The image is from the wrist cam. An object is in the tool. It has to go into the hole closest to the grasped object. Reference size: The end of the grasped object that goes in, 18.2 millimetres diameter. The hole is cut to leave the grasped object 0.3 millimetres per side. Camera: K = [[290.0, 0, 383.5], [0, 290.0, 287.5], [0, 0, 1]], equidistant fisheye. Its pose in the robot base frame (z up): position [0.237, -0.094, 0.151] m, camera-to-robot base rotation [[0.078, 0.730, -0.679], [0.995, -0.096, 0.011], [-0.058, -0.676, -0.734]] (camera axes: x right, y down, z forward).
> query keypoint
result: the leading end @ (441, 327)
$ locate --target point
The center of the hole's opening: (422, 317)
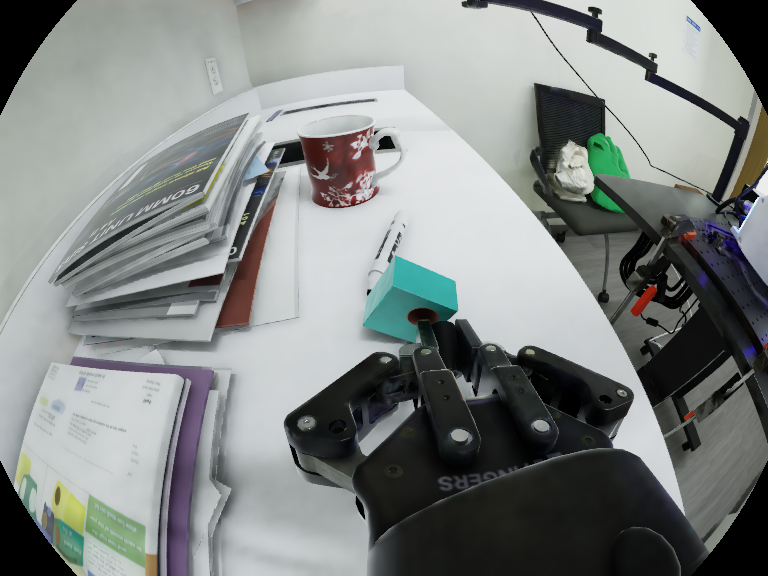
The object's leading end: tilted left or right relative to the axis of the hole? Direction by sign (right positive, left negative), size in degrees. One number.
-5
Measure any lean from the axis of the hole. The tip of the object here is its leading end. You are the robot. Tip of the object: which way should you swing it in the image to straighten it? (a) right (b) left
a
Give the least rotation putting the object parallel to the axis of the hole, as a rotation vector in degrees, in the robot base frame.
[-1, -4, -5]
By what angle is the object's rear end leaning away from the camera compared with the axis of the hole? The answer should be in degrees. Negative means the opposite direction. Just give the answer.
5
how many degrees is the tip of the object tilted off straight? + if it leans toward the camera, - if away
+5°
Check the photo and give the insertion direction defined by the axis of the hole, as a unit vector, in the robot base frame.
[-0.99, 0.17, 0.00]
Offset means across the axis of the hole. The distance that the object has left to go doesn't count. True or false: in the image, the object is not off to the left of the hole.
True
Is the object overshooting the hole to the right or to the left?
right
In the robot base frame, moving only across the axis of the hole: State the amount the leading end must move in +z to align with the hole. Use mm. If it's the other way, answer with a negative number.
2
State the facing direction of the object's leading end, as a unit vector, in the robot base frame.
[-0.99, 0.08, 0.07]
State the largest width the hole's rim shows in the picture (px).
30
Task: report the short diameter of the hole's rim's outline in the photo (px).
18
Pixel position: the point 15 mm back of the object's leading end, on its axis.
(444, 349)
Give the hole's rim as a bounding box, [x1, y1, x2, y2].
[407, 308, 437, 325]
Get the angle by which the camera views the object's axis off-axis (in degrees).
60
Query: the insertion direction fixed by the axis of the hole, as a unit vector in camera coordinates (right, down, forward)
[0.09, -0.74, 0.67]
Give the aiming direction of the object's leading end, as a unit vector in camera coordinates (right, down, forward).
[-0.01, -0.78, 0.62]
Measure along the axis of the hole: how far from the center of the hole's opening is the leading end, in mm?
6 mm
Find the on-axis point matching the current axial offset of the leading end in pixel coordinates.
(422, 325)
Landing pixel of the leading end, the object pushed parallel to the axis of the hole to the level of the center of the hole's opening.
(441, 319)
